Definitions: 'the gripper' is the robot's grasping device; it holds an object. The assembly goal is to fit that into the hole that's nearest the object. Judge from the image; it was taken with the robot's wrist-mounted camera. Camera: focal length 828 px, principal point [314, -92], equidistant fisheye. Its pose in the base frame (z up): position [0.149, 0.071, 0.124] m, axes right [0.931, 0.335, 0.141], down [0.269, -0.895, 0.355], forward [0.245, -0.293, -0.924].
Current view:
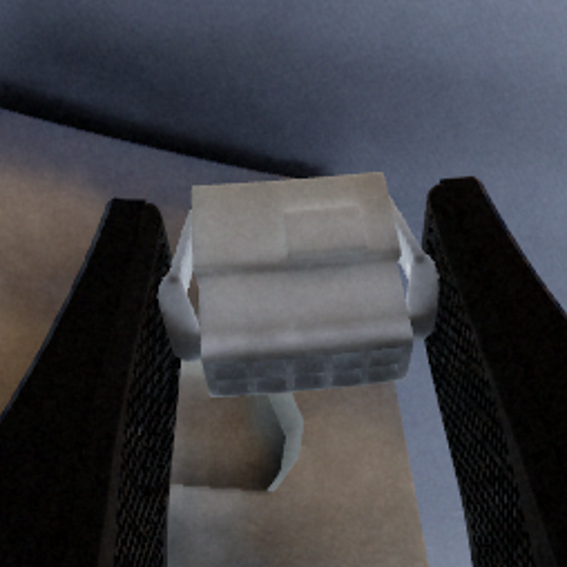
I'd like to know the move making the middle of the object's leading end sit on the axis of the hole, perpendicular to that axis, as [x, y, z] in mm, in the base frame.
[-3.5, 0.5, -1.6]
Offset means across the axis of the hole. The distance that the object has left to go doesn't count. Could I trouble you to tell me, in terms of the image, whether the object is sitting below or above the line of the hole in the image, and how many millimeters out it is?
Below, 1.4 mm
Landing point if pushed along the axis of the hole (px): [209, 411]
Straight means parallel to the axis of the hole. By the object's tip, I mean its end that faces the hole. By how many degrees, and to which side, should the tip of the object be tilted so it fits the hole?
24° to the left
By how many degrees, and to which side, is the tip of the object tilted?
24° to the right
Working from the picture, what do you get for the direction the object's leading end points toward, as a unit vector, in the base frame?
[0.36, -0.92, -0.18]
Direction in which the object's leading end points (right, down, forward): [0.00, 0.85, 0.52]
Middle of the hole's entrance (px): [187, 398]
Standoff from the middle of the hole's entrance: 34.4 mm
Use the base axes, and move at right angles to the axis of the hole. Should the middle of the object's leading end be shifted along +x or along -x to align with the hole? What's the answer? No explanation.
-x
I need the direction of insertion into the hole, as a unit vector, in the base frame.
[-0.05, -0.98, -0.20]
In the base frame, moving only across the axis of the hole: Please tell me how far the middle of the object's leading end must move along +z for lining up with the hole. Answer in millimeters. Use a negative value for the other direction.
-1.6
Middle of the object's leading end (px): [298, 310]
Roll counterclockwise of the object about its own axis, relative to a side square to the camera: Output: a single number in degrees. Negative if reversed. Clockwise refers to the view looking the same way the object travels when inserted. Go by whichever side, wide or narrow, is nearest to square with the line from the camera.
4
